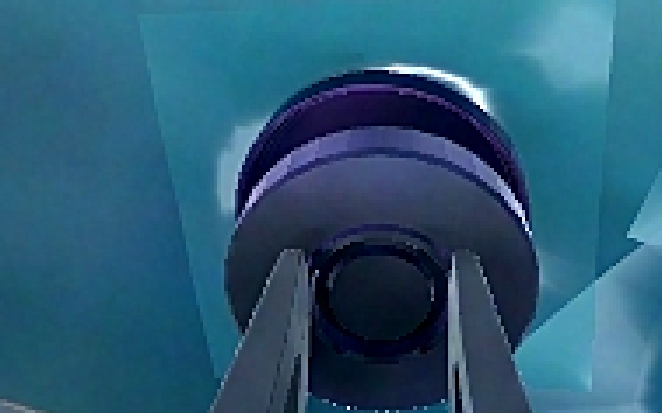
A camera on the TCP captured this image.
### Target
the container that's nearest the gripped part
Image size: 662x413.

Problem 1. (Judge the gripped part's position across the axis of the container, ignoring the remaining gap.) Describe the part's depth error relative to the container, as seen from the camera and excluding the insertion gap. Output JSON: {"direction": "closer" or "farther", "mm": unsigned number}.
{"direction": "closer", "mm": 1.9}
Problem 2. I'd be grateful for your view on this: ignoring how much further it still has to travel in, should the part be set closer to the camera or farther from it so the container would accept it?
farther
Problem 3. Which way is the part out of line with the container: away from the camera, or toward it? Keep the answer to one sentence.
It is out of line toward the camera.
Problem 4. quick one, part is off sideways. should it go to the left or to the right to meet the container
to the left
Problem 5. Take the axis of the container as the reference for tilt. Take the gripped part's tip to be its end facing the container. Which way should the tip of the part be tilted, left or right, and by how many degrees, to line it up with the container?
Right, 5 degrees
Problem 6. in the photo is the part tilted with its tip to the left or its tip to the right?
left
